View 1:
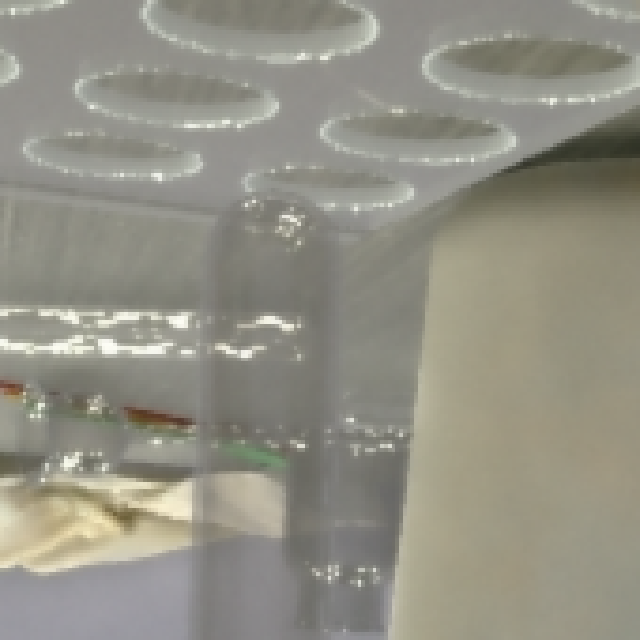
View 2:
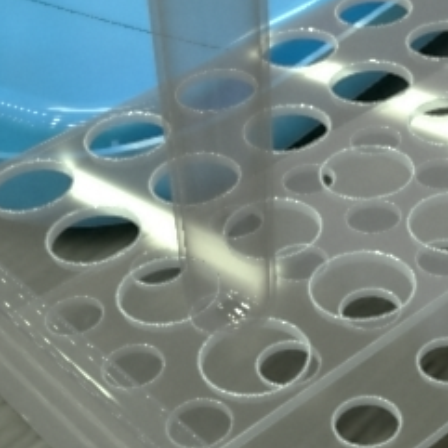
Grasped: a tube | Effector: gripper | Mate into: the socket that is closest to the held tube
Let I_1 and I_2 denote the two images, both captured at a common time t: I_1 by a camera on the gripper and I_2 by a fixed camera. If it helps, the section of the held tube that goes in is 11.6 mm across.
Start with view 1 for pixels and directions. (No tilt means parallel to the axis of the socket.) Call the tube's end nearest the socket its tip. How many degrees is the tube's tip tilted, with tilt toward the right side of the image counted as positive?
-2°

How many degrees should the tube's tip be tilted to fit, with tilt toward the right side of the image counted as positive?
2°

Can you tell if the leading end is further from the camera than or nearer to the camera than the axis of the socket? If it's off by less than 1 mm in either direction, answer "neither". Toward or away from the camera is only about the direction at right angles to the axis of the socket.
nearer

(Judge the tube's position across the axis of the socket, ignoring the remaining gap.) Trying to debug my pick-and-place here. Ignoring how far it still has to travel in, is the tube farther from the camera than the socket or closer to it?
Closer
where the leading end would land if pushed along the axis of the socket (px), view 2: [233, 334]
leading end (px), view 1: [276, 193]
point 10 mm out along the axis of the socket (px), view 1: [320, 308]
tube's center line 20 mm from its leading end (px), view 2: [222, 189]
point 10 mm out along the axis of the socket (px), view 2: [244, 293]
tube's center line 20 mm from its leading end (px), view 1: [267, 431]
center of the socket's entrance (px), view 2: [254, 354]
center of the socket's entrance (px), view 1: [328, 189]

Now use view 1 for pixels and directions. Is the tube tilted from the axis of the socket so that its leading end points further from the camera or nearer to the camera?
further

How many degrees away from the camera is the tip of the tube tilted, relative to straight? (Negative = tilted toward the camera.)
5°
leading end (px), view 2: [232, 328]
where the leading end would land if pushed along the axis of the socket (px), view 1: [277, 180]
